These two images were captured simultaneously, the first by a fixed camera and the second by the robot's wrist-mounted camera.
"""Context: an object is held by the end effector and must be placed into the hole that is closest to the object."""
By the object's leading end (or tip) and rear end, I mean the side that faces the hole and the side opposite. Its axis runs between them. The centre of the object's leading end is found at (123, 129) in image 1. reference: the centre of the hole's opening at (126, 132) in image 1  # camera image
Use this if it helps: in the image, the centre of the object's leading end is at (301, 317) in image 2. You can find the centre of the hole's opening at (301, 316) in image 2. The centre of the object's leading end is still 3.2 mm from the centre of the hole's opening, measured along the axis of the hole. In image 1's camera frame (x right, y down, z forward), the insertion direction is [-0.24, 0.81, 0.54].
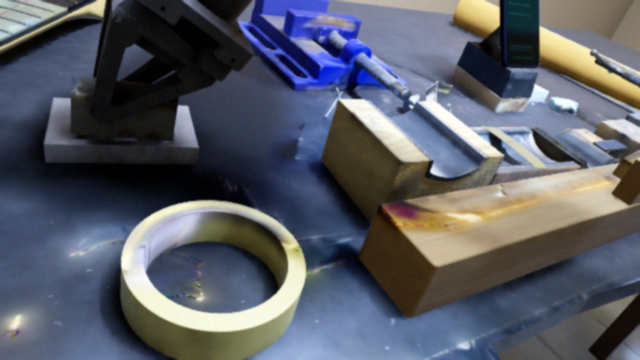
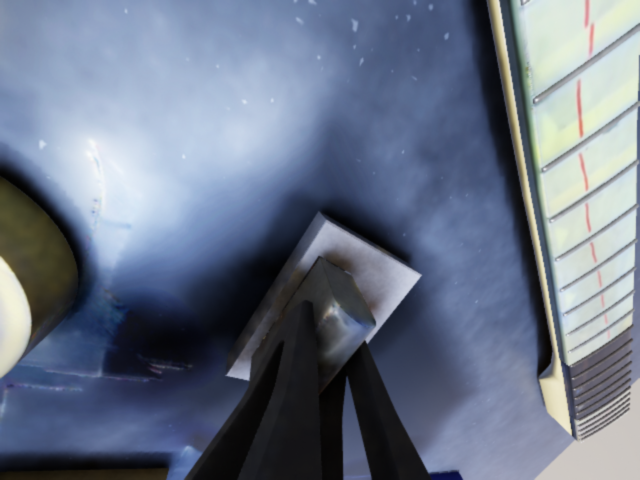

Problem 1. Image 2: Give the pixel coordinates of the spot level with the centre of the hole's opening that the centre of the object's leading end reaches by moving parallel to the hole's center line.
(300, 313)

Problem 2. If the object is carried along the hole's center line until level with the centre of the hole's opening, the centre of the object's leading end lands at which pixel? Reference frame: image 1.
(123, 134)

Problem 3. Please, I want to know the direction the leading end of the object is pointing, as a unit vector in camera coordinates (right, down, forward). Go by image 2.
[-0.17, -0.41, 0.90]

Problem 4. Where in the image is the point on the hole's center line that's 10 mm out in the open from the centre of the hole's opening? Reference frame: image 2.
(304, 331)

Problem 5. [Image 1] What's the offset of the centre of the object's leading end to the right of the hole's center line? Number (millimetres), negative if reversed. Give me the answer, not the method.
-1.7

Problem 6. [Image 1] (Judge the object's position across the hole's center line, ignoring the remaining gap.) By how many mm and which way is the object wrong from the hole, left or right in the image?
1.7 mm left

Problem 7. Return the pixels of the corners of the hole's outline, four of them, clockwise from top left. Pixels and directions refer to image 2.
(318, 255), (354, 273), (286, 367), (250, 358)

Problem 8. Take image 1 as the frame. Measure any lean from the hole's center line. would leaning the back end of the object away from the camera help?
yes

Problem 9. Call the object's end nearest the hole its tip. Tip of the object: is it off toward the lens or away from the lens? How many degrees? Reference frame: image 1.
Away from the lens, 3°

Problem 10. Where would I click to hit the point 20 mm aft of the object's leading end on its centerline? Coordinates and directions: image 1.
(126, 104)

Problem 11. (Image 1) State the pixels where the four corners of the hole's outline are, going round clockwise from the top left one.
(74, 123), (173, 127), (176, 142), (72, 139)

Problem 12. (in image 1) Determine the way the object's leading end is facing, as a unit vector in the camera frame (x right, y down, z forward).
[-0.31, 0.78, 0.55]

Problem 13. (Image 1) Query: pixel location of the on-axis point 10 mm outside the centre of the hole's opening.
(126, 120)

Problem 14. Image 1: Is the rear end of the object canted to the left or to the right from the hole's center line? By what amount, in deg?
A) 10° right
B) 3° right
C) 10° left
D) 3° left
B

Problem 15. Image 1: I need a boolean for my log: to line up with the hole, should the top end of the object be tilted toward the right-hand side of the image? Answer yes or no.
no

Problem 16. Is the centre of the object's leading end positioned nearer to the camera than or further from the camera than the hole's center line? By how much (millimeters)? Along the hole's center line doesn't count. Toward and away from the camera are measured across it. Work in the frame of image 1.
Nearer, 1.7 mm
